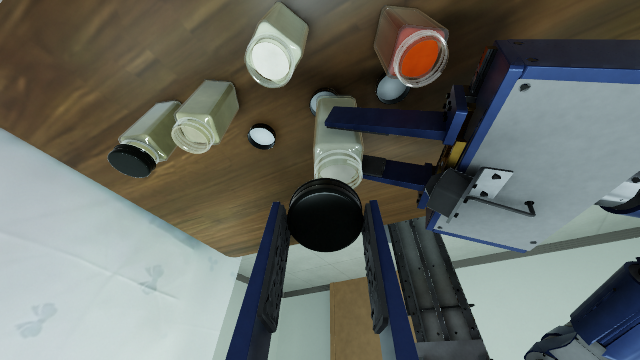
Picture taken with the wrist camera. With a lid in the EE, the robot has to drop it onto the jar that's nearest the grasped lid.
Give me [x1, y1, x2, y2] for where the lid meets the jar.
[230, 70, 460, 300]
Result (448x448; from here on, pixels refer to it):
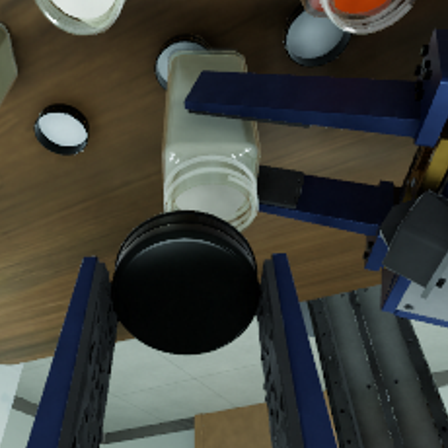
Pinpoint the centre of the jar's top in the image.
(211, 214)
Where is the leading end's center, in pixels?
(185, 273)
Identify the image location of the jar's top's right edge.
(257, 213)
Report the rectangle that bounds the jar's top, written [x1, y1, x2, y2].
[166, 181, 256, 242]
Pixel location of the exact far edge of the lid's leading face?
(188, 330)
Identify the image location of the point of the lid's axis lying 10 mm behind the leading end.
(184, 293)
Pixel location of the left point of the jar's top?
(165, 215)
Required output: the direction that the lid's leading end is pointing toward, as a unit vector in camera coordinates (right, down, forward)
[0.04, -0.41, 0.91]
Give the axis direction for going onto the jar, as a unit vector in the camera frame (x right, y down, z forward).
[0.02, -0.73, 0.68]
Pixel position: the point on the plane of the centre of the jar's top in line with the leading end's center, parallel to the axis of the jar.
(186, 176)
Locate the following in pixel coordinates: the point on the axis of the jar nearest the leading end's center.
(215, 309)
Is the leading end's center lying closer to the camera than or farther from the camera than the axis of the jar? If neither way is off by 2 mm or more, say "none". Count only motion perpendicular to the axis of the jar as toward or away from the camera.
Closer
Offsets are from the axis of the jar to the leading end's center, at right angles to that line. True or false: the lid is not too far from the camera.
True
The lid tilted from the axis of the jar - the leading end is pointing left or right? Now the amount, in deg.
0°
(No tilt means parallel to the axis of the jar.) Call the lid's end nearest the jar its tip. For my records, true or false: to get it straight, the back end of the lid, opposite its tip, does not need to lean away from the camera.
False
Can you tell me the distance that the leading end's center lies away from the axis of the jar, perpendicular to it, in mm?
22.4
